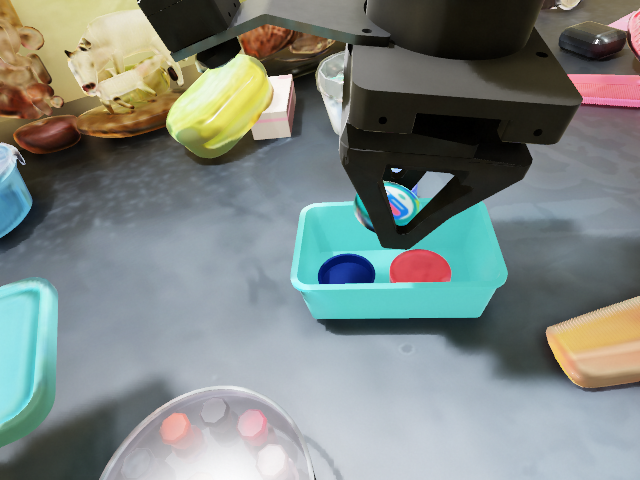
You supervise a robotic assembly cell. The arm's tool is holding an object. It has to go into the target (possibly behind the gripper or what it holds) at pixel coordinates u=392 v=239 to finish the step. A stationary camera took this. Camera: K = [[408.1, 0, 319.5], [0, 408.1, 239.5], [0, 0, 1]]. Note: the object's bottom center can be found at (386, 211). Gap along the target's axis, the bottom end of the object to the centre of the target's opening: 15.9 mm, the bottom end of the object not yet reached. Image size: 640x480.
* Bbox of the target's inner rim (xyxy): [295, 199, 503, 285]
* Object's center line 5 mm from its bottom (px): (389, 204)
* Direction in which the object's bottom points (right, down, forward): [-0.15, 0.65, 0.75]
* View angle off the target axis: 45.1°
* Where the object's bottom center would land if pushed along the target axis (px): (386, 232)
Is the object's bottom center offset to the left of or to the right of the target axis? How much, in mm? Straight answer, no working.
3.1 mm left
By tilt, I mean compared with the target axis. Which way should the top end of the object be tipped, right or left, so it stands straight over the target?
It should be tipped left.
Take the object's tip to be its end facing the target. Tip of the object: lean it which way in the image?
Right
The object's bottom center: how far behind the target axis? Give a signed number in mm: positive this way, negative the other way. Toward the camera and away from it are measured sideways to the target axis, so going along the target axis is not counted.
5.3
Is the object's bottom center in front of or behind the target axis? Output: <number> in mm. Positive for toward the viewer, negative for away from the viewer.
-5.3
